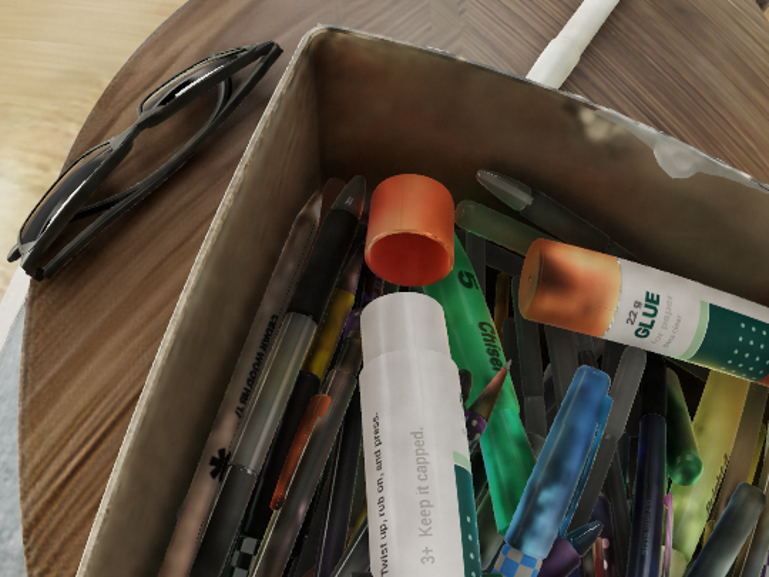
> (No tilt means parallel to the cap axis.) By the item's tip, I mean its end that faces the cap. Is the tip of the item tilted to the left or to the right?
The tip is tilted to the left.
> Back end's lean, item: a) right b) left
a
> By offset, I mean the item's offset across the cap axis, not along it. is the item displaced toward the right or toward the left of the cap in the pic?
toward the left
